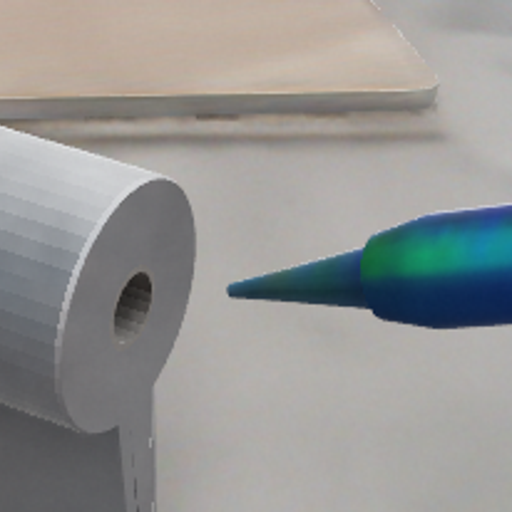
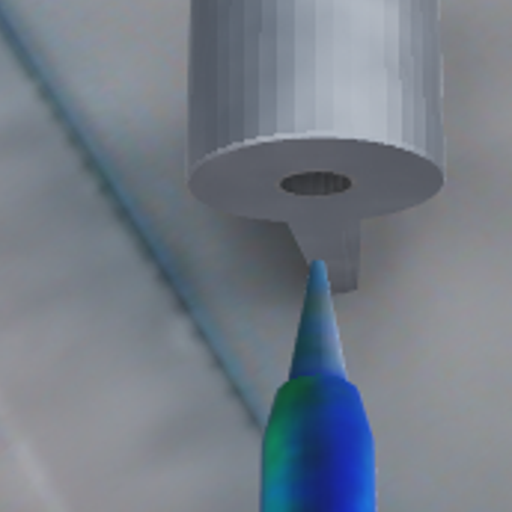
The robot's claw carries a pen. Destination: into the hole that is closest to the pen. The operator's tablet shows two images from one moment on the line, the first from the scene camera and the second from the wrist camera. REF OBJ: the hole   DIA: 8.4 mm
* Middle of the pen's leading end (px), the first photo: (231, 290)
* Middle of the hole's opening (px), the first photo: (133, 308)
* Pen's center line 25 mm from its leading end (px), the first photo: (440, 271)
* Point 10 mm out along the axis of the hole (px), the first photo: (211, 334)
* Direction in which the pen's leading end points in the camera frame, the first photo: [-0.85, 0.02, 0.53]
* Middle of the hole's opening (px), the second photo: (316, 184)
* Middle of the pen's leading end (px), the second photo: (317, 263)
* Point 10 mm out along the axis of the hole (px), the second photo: (316, 261)
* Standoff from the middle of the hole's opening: 12 mm
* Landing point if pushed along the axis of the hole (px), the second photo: (316, 164)
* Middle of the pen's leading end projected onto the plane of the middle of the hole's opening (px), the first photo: (132, 259)

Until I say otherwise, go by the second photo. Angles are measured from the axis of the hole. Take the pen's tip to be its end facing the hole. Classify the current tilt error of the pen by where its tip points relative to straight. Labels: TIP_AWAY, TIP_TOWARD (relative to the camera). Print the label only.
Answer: TIP_AWAY

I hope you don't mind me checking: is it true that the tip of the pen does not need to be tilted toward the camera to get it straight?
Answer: No

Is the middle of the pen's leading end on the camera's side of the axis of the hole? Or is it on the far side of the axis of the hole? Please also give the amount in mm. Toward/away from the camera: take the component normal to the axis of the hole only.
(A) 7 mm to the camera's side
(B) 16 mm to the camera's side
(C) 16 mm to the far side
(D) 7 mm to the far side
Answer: A
